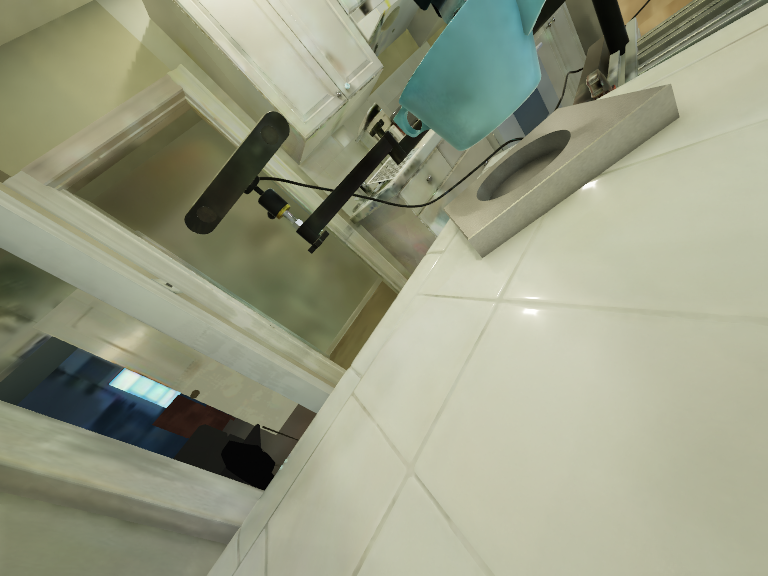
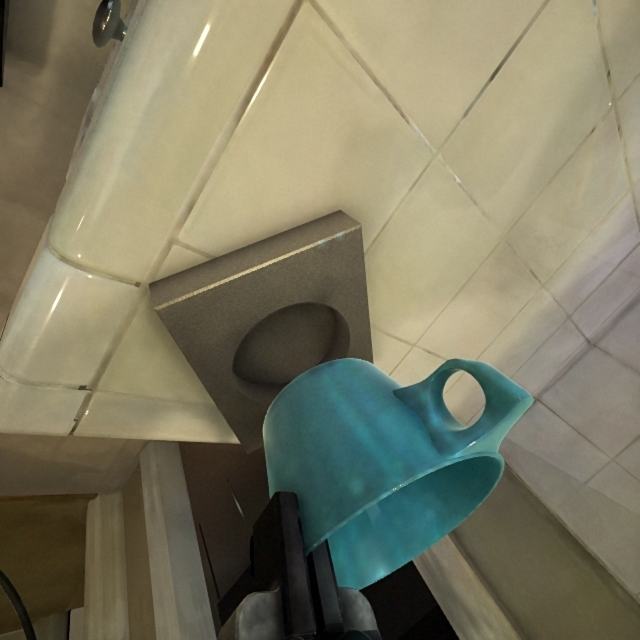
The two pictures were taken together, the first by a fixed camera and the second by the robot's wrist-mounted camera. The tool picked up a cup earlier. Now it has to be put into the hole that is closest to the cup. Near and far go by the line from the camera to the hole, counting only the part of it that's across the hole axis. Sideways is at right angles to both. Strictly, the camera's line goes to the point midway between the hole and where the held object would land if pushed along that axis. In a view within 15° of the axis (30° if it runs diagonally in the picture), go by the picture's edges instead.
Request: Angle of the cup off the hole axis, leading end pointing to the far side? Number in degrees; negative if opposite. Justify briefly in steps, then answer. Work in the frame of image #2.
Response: Leading end at [326, 407]
50 mm back along its center line: [380, 499]
If it were straight, that would be at [383, 497]
The difference has a component of 0.4 px to the near side
At about 0.84 px/mm, that's 0.4 / 0.84 = 0.5 mm
Its back end leans asin(0.5 / 50) = 1° that way, so its leading end points to the far side
Answer: 1
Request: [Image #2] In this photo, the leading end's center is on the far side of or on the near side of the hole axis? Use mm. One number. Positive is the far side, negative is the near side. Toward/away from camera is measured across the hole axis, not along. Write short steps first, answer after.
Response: Image #2: leading end at [326, 407], hole at [296, 357]
Image #1: leading end at [496, 119], hole at [517, 167]
Let g be the gap along the axis, d the offset away from image #2's camera, and s the offset to the right in image #2
s ≈ -0.3 mm
In image #2 it looks 29.5 mm out along the axis: 0.74 g + 0.67 d = 29.5
In image #1 it looks 42.1 mm out along the axis: 0.94 g - 0.15 d - 0.31 s = 42.1
Solving: g = 44.0 mm, d = -4.5 mm
Answer: -4.5
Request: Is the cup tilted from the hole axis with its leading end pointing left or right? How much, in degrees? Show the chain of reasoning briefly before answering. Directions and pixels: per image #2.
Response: Leading end at [326, 407]
50 mm back along its center line: [380, 499]
If it were straight, that would be at [383, 497]
The difference has a component of 3.2 px left
At about 2.5 px/mm, that's 3.2 / 2.5 = 1.3 mm
Its back end leans asin(1.3 / 50) = 1° that way, so its leading end points right
Answer: right, 1°
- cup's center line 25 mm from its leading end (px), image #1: [479, 90]
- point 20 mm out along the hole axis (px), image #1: [506, 148]
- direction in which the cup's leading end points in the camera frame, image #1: [0.69, 0.64, 0.34]
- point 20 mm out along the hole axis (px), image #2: [310, 379]
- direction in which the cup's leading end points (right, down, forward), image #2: [-0.42, -0.56, 0.71]
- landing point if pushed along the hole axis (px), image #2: [292, 353]
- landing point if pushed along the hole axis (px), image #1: [521, 163]
